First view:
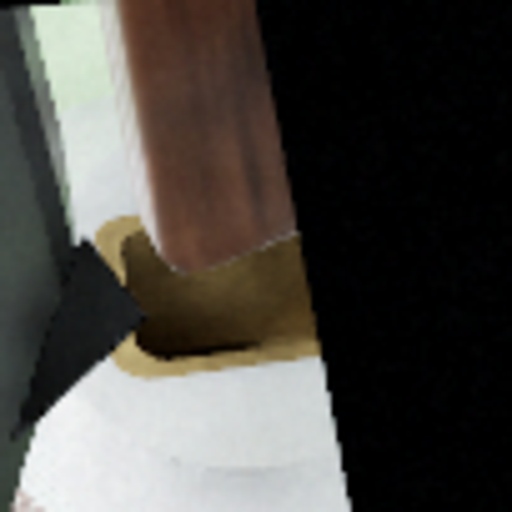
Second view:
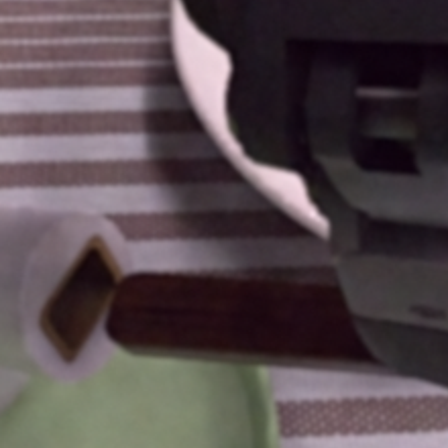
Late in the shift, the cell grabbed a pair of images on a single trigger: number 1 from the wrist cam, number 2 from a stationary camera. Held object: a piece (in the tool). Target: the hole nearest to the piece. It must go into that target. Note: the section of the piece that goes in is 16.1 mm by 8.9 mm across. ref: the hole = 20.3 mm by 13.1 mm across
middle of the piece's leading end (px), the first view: (236,216)
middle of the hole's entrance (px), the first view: (239,282)
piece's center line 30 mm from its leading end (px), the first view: (207,45)
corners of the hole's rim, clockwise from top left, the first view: (117,232), (337,203), (365,334), (138,365)
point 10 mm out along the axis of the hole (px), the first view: (243,233)
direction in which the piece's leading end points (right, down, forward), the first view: [0.13, 0.50, 0.86]
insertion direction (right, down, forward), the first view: [0.02, 0.51, 0.86]
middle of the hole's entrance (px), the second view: (83,297)
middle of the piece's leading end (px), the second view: (117,311)
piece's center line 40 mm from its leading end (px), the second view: (304,327)
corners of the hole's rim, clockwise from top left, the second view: (93,240), (118,281), (72,355), (43,315)
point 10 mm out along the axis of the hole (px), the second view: (121,304)
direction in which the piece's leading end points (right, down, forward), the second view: [-0.84, -0.05, 0.54]
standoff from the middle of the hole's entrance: 0.0075 m
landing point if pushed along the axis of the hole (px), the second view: (89,306)
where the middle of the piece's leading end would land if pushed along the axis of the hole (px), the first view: (233,254)

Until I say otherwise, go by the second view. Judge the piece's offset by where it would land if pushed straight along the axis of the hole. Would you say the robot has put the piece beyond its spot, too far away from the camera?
Yes

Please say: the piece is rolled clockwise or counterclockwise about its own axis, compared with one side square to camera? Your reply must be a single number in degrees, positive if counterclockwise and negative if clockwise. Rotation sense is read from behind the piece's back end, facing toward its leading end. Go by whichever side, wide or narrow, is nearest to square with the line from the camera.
-22.5

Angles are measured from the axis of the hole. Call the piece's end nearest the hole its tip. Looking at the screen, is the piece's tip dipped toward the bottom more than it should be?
Yes

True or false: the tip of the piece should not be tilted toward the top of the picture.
False

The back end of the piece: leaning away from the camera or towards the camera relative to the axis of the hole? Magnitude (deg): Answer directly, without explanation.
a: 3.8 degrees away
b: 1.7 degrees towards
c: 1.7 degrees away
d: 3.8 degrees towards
a

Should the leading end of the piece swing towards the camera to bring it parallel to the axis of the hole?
no

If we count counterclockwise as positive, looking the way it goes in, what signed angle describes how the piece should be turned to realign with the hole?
-13.8°

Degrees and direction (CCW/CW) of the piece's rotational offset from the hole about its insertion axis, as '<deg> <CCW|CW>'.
13.8 CCW

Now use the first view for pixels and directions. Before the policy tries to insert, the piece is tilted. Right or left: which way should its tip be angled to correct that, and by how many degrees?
Left, 6.0 degrees

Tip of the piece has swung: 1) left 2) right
2
